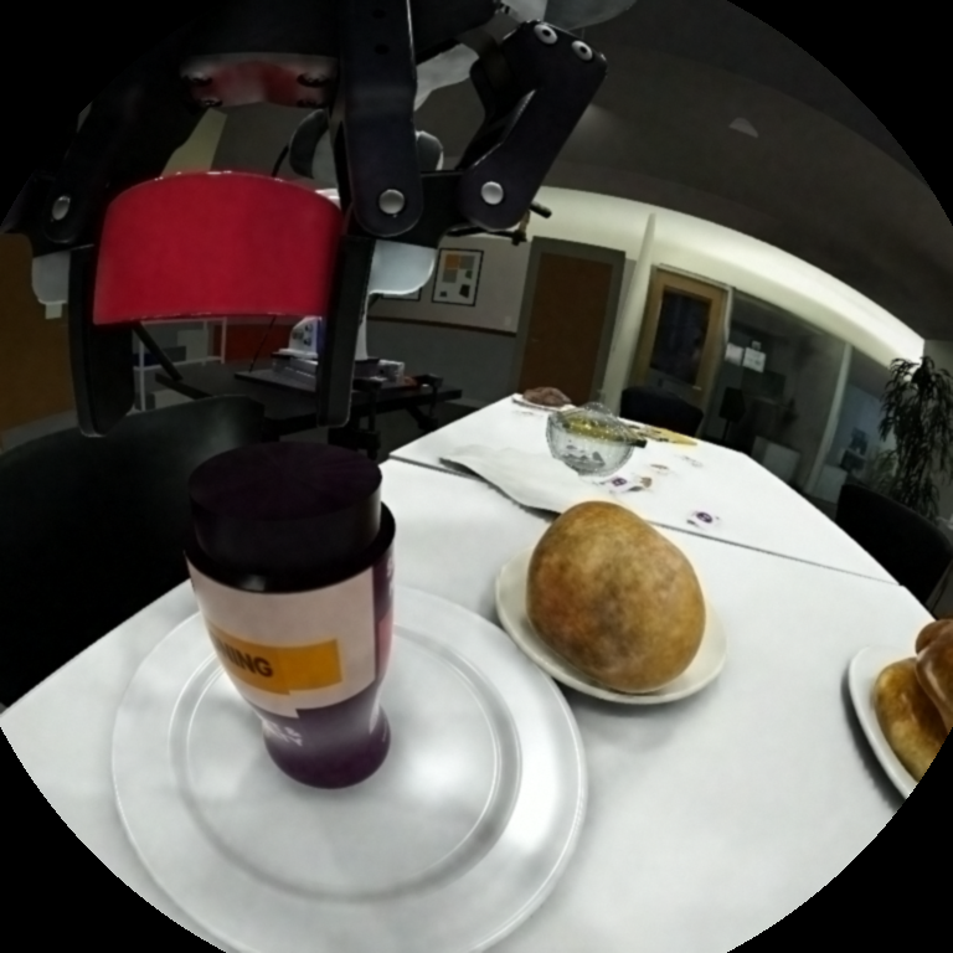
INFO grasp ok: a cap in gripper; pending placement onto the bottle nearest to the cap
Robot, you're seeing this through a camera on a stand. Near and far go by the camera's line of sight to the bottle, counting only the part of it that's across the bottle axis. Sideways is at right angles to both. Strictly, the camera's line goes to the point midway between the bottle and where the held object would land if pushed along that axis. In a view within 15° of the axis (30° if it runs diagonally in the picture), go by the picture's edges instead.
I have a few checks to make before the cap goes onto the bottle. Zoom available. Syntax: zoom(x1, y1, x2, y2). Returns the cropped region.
zoom(0, 120, 500, 620)
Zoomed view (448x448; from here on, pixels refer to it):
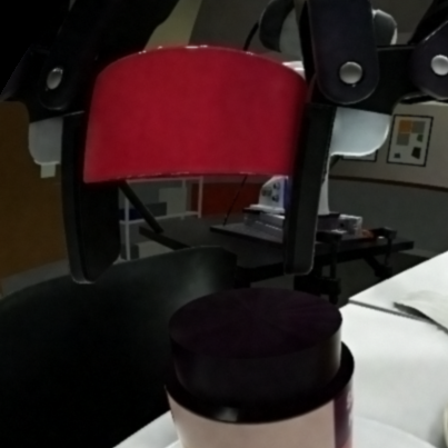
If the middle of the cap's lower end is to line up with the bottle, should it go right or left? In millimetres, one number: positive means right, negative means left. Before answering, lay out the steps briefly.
Leading end at (189, 175), bottle at (254, 314)
Gap along the axis ≈ 31.6 mm
Pushed straight on, it lands at (191, 309)
Its miss has a component of 63.4 px left
Scale that way ≈ 3.99 px/mm
Offset = 63.4 / 3.99 = 15.9 mm
=> +15.9
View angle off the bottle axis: 68 deg
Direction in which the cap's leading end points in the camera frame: [-0.16, 0.92, 0.36]
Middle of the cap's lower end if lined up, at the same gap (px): (259, 174)
